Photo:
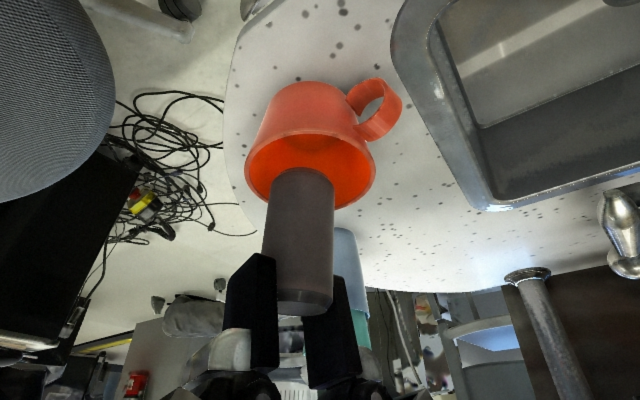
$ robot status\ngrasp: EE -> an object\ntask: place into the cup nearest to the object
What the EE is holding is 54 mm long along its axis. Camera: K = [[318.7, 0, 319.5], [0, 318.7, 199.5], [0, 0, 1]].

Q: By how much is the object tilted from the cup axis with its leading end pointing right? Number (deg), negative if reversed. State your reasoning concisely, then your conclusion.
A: Leading end at [303, 183]
50 mm back along its center line: [294, 298]
If it were straight, that would be at [300, 295]
The difference has a component of 6.8 px left
At about 2.83 px/mm, that's 6.8 / 2.83 = 2.4 mm
Its tail end leans asin(2.4 / 50) = 3° that way, so its leading end points right
So: 3

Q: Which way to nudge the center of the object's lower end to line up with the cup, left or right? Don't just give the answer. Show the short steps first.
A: Leading end at [303, 183], cup at [310, 179]
Gap along the axis ≈ 2.8 mm
Pushed straight in, it lands at [303, 178]
Its miss has a component of 6.9 px left
Scale that way ≈ 2.25 px/mm
Offset = 6.9 / 2.25 = 3.1 mm
So: right

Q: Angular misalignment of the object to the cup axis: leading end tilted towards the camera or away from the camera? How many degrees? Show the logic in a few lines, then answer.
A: If it were straight, the object would be seen about 52° from end-on
It's seen about 56° from end-on
Its tail end leans 56 - 52 = 4° away from the camera, so its leading end points towards the camera
So: 4° towards
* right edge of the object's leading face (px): [331, 184]
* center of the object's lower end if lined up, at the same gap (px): [310, 183]
